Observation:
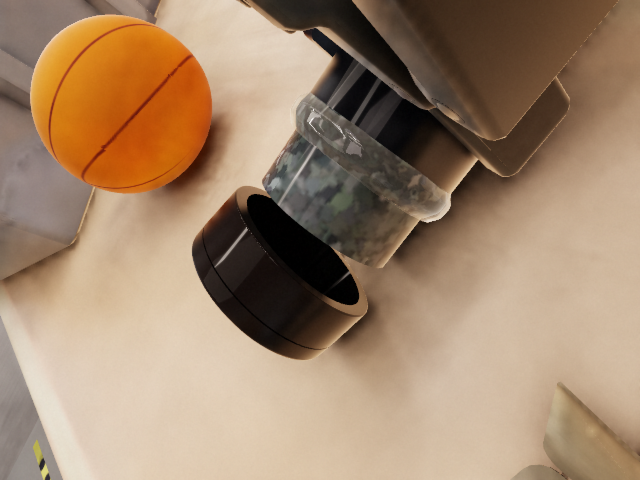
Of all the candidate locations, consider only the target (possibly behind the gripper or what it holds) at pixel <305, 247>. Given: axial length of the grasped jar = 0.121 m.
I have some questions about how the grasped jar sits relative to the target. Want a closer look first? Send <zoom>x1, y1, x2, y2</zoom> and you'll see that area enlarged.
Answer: <zoom>170, 90, 490, 410</zoom>
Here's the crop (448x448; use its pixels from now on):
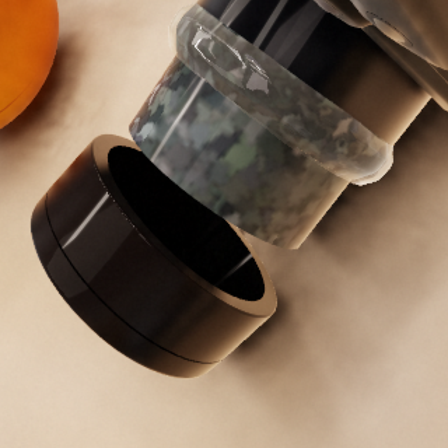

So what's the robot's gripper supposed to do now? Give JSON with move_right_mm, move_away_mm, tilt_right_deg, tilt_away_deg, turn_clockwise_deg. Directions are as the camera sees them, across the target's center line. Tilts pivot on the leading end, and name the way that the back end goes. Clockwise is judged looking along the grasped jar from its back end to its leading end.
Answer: {"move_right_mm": 1.4, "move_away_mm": -1.4, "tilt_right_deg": 9, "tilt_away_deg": -1, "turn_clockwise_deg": 0}
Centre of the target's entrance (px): [189, 220]
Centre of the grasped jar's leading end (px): [216, 183]
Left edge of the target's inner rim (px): [114, 145]
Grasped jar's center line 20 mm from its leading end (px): [275, 100]
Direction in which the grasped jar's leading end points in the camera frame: [-0.57, 0.78, 0.25]
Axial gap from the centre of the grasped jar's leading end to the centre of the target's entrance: 9.0 mm
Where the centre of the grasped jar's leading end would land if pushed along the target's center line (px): [186, 213]
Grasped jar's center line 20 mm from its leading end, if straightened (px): [287, 110]
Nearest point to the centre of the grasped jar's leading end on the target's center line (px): [220, 189]
